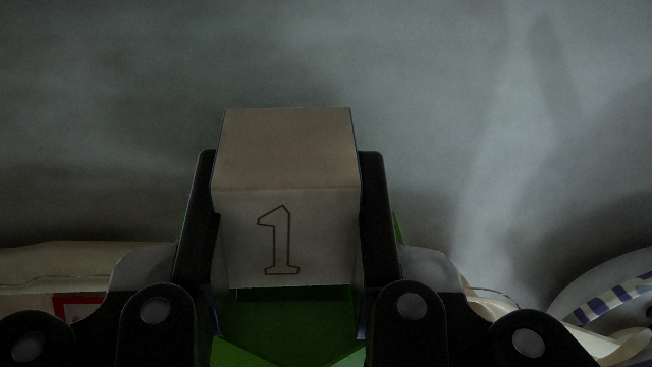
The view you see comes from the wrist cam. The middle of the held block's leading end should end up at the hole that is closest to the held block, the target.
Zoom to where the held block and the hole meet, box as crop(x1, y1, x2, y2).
crop(140, 87, 420, 367)
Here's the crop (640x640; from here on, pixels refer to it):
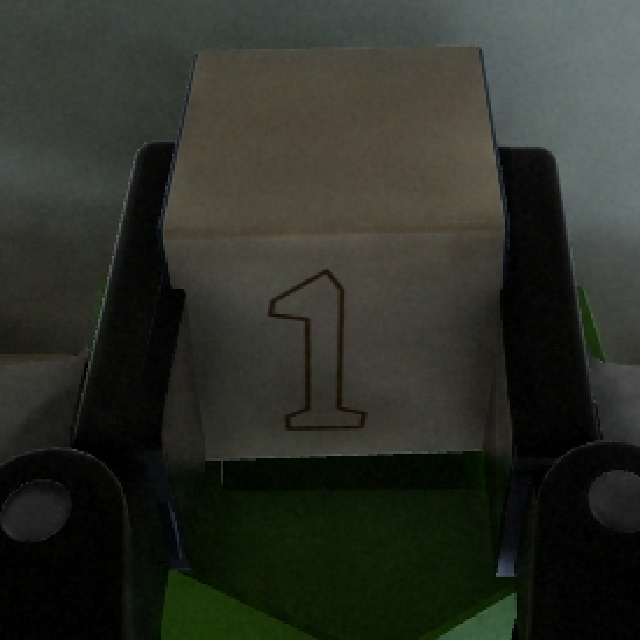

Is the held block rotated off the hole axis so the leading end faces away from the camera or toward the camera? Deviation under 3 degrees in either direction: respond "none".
none

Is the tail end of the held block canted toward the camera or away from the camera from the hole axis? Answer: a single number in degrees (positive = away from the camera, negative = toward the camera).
-1

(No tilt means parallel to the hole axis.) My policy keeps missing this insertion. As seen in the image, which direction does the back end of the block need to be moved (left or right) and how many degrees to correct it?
Right, 7 degrees

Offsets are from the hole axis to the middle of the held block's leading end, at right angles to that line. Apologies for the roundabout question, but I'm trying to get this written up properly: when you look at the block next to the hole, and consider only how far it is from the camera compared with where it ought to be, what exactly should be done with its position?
Move it farther from the camera

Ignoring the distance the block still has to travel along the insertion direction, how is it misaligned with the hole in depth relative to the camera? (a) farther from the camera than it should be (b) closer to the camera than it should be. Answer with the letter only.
b

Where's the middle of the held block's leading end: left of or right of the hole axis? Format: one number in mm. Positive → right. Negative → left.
-2

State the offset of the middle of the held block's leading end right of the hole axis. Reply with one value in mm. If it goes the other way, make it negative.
-2

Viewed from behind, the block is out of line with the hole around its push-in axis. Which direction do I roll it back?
Counterclockwise

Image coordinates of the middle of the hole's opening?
[359, 383]

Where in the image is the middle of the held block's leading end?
[349, 352]

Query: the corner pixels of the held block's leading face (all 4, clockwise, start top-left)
[224, 266], [475, 259], [498, 454], [197, 465]

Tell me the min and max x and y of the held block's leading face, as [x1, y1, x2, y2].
[197, 259, 498, 465]

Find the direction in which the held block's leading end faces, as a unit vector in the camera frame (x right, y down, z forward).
[0.00, 0.78, 0.63]

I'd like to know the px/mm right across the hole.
8.5

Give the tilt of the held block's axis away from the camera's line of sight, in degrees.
45 degrees

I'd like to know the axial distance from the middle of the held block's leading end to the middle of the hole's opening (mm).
10 mm

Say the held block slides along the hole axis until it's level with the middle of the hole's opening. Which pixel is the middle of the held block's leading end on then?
[342, 412]
